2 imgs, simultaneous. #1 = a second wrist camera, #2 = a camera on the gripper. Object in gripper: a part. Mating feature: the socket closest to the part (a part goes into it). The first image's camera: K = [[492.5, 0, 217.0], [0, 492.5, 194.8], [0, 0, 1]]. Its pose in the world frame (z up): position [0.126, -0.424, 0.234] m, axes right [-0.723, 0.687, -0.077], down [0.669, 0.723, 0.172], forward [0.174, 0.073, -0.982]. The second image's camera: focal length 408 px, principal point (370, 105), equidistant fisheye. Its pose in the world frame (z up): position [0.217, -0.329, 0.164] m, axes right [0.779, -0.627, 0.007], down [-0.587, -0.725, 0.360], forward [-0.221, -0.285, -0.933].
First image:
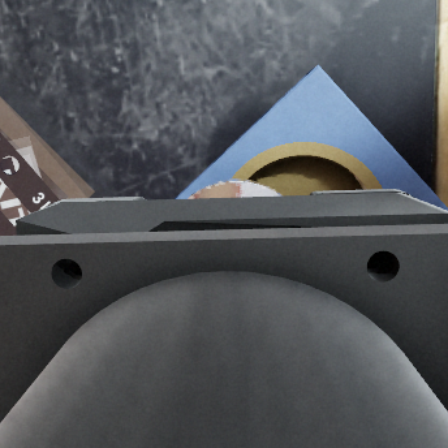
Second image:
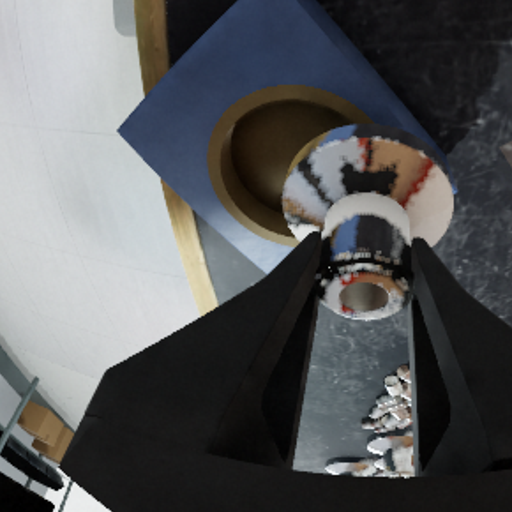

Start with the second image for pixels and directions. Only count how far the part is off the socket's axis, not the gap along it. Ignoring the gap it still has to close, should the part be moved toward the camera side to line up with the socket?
No
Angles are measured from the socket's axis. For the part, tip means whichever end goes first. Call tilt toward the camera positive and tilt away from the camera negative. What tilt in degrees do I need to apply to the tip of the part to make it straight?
-5°
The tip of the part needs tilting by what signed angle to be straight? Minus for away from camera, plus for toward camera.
-5°
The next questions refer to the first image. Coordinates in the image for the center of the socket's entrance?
(302, 229)
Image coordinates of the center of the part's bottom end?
(236, 251)
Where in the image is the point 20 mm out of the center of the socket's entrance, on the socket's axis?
(306, 242)
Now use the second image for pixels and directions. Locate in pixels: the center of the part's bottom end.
(368, 196)
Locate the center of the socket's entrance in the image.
(297, 175)
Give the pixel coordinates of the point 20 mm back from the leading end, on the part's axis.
(366, 237)
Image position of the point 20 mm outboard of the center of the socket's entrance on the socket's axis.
(288, 205)
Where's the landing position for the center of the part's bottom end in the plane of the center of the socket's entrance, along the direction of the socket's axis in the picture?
(368, 170)
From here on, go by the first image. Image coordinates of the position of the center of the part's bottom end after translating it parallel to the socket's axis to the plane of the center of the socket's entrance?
(238, 239)
